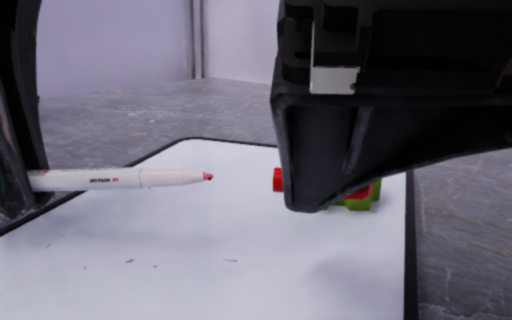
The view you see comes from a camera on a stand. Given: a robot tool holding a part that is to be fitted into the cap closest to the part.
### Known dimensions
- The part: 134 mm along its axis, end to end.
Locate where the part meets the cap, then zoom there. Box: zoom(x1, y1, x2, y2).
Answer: zoom(140, 80, 330, 270)
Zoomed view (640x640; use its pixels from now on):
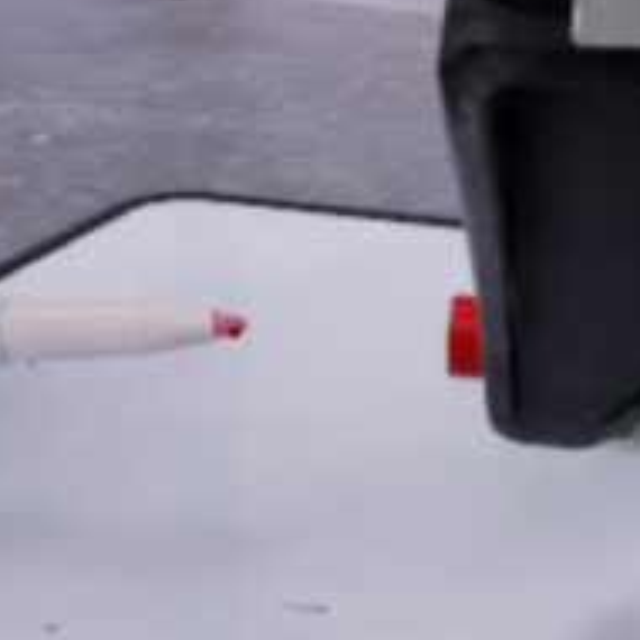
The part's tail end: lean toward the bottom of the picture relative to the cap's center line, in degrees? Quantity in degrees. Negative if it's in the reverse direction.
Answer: 4.2
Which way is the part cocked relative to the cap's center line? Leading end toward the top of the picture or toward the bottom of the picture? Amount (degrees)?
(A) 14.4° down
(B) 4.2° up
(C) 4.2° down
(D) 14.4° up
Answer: B
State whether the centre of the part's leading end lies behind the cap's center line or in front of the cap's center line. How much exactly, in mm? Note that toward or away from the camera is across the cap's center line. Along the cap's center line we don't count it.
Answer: Unclear from this view: probably between 7.0 mm in front and 11.0 mm behind. A closer look or another angle would help.
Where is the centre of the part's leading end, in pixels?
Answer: [247, 325]
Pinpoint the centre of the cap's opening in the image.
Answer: [451, 335]
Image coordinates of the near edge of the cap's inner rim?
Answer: [448, 335]
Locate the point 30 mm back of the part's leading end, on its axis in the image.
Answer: [32, 330]
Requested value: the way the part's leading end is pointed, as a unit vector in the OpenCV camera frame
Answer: [0.99, -0.03, -0.15]
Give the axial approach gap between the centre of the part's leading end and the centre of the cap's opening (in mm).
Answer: 27.8 mm
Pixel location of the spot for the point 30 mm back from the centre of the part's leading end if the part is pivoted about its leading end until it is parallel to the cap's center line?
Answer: [31, 314]
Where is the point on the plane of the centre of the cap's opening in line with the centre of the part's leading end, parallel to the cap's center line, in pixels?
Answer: [455, 336]
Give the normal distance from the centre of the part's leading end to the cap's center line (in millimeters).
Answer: 5.0 mm
